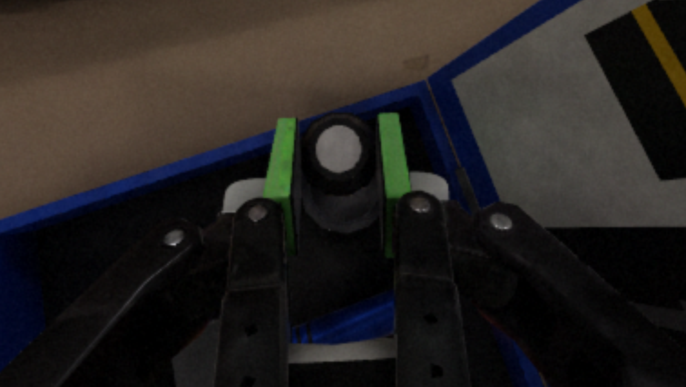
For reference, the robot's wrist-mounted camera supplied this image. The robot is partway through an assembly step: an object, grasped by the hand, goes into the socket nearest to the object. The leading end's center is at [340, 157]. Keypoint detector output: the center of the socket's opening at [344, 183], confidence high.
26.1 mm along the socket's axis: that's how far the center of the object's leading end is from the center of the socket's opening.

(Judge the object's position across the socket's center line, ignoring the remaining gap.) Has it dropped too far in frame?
No

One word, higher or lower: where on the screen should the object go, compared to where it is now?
lower

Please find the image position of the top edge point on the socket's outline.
[344, 145]

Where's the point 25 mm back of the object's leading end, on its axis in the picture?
[338, 148]

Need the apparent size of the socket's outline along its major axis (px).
78 px

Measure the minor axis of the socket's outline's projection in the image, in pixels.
73 px

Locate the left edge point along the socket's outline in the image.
[307, 183]

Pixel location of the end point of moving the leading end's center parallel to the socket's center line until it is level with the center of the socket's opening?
[341, 160]

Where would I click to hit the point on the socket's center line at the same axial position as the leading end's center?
[343, 184]
